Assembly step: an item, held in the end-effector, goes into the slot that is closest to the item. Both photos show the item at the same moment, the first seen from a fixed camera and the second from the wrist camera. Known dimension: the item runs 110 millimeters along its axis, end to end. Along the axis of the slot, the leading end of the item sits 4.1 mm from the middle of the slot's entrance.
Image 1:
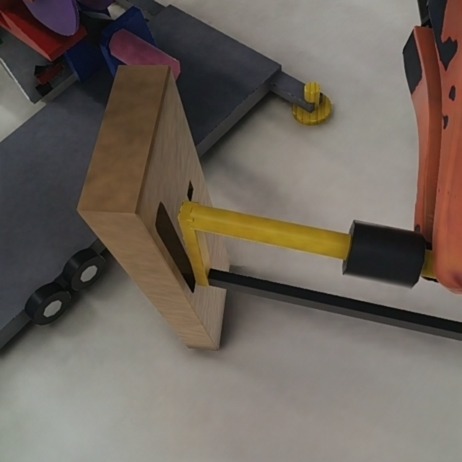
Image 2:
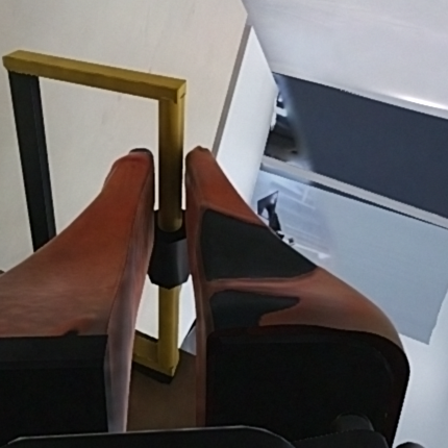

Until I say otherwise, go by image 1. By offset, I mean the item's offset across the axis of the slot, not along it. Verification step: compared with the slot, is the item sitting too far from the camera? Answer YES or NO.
NO

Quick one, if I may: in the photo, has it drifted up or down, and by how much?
Up, 2 mm

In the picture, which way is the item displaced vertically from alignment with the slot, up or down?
Up

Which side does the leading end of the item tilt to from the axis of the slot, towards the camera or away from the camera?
towards

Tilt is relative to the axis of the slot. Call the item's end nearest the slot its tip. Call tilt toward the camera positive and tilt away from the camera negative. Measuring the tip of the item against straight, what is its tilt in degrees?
+2°
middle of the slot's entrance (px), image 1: [179, 254]
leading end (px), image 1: [191, 249]
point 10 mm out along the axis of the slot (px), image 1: [209, 256]
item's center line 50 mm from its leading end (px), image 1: [346, 282]
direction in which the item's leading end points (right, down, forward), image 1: [-0.97, -0.20, 0.13]
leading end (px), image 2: [106, 340]
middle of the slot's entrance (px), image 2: [104, 340]
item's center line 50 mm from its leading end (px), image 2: [99, 236]
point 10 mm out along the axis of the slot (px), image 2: [103, 326]
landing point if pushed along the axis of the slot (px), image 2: [106, 346]
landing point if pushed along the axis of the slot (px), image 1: [178, 248]

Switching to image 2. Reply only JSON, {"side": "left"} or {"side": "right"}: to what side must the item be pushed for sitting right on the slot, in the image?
{"side": "left"}

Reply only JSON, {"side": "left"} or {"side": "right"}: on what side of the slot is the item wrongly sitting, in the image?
{"side": "right"}
